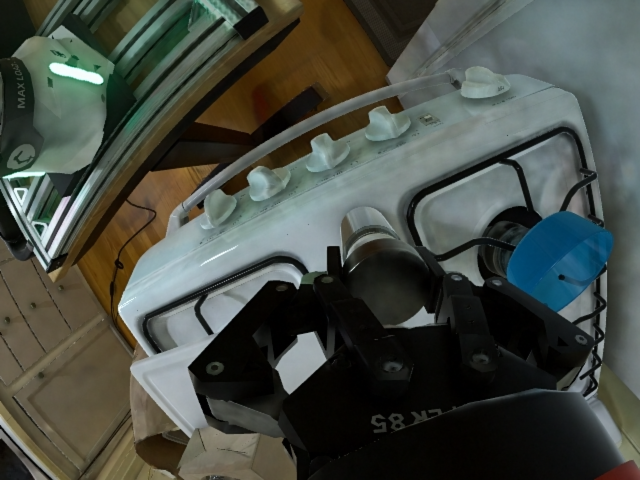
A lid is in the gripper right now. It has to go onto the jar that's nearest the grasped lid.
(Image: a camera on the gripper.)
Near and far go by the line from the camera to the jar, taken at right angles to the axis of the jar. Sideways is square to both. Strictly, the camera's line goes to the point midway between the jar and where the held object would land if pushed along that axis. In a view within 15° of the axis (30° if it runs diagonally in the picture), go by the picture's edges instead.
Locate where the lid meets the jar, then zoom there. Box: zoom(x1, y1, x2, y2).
zoom(290, 150, 460, 320)
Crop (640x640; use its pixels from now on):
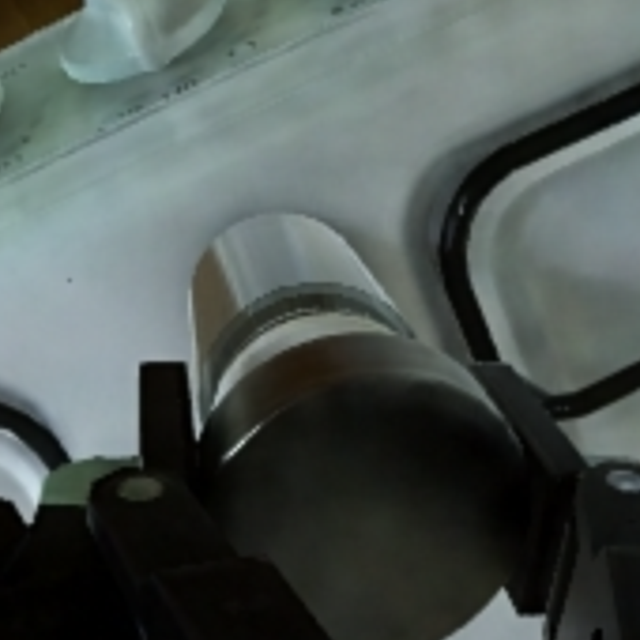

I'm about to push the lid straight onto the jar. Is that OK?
No. Tilt the lid's back end 7° toward the viewer, pivoting on its leading end. Move the lid 7.7 mm away from the viewer. Then slide it straight on.

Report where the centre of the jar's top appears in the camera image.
(330, 437)

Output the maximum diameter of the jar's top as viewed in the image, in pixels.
235 px

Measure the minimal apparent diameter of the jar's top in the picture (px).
216 px

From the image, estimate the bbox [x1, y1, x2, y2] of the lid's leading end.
[187, 330, 501, 610]

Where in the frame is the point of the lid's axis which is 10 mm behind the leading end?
(362, 518)

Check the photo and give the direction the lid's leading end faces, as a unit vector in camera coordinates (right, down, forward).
[-0.01, -0.38, 0.92]

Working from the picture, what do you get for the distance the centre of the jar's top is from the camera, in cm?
19.0 cm

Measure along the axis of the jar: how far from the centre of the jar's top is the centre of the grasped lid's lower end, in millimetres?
34.6 mm

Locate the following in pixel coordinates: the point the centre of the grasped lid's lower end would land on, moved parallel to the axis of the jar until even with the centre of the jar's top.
(317, 395)

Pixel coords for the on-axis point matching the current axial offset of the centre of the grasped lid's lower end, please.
(362, 528)

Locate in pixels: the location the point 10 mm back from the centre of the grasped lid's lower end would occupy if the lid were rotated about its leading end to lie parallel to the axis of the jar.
(359, 511)
